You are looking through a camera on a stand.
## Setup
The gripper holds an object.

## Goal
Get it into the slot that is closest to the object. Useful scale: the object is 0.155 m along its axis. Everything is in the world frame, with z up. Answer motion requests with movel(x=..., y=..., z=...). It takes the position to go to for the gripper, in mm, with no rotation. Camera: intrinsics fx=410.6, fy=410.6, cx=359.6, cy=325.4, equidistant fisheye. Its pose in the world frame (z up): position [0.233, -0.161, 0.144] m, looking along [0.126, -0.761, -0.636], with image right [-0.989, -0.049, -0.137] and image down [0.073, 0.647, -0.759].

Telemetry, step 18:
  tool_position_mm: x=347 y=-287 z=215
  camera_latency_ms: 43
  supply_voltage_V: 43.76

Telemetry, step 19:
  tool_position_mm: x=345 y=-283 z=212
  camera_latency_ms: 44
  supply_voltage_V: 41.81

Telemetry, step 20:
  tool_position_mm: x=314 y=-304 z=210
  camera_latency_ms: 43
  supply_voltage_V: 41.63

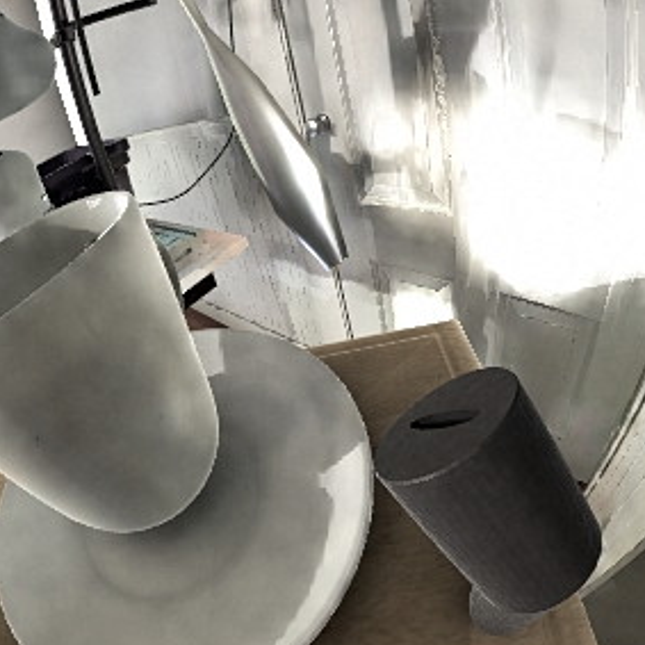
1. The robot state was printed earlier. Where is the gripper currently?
x=314 y=-304 z=210

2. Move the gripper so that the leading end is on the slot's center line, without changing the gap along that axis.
movel(x=315, y=-303, z=210)

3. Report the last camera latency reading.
43 ms
